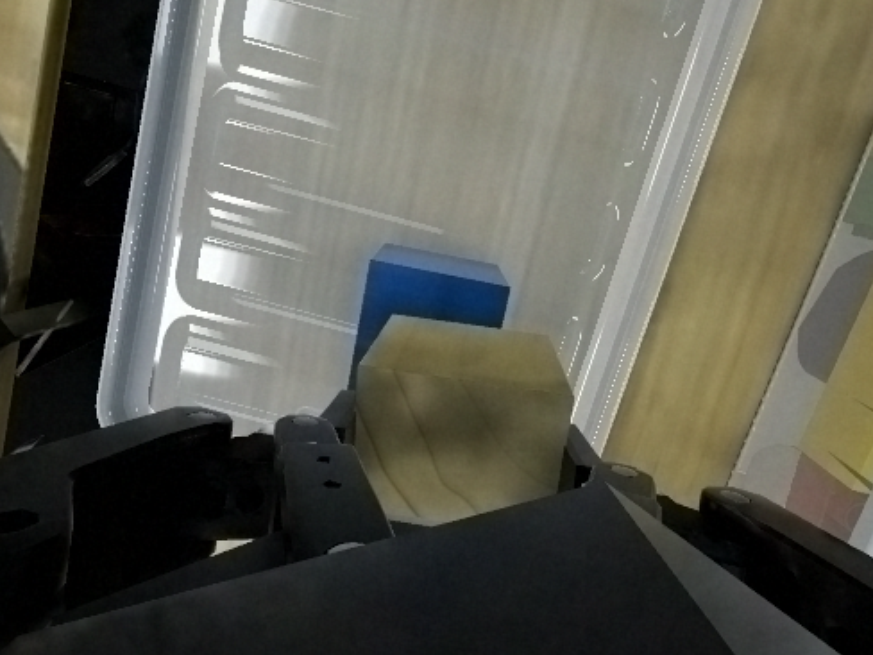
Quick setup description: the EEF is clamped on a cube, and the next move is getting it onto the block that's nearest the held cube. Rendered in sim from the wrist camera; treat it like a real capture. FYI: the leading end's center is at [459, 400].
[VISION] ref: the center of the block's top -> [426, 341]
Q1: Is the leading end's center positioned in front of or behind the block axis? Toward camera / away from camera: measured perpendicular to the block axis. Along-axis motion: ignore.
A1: Behind

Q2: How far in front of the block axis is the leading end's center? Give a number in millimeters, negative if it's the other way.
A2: -12

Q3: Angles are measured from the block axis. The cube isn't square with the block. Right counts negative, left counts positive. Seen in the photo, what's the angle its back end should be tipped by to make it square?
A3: -4.0°

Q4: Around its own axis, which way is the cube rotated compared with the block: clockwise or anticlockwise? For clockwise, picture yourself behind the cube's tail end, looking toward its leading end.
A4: Anticlockwise

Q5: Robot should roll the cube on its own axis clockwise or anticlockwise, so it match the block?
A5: clockwise

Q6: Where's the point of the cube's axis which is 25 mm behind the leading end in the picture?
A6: [456, 434]

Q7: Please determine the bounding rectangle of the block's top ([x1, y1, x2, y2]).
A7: [345, 258, 512, 420]

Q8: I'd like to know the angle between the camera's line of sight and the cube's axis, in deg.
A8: 22.4

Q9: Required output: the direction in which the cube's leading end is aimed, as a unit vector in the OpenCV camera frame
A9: [0.10, -0.18, 0.98]

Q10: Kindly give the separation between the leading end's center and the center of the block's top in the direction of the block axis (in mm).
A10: 26

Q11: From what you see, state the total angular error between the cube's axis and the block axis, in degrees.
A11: 4.0
